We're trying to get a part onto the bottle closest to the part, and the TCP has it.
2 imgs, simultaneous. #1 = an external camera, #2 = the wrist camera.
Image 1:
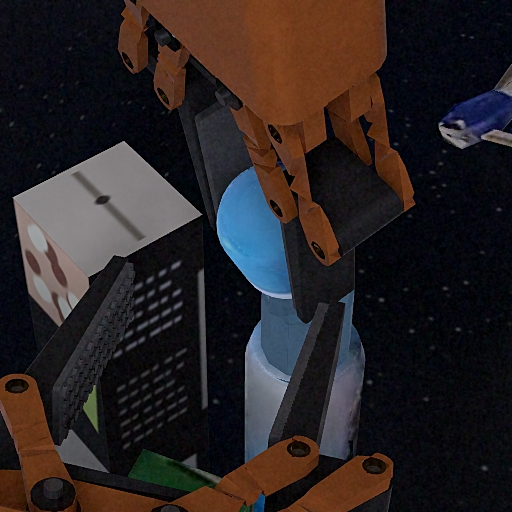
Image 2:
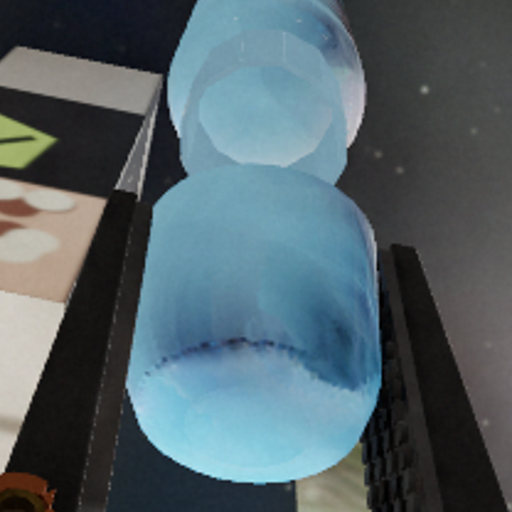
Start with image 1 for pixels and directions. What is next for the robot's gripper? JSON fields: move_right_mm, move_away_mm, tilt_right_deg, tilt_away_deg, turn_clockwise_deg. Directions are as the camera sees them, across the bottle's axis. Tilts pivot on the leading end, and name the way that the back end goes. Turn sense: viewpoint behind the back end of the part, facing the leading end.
{"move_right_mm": 5.5, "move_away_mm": 6.7, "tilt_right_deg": 17, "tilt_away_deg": 20, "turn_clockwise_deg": 0}
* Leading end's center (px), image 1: (293, 245)
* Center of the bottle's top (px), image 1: (308, 291)
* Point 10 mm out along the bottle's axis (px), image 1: (309, 272)
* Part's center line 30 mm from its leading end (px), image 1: (267, 208)
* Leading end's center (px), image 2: (258, 249)
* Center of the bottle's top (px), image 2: (263, 142)
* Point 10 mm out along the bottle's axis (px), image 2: (262, 158)
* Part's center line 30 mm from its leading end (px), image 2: (248, 412)
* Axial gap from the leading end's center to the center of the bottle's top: 31 mm
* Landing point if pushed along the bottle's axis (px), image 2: (262, 186)
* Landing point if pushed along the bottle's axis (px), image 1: (291, 305)
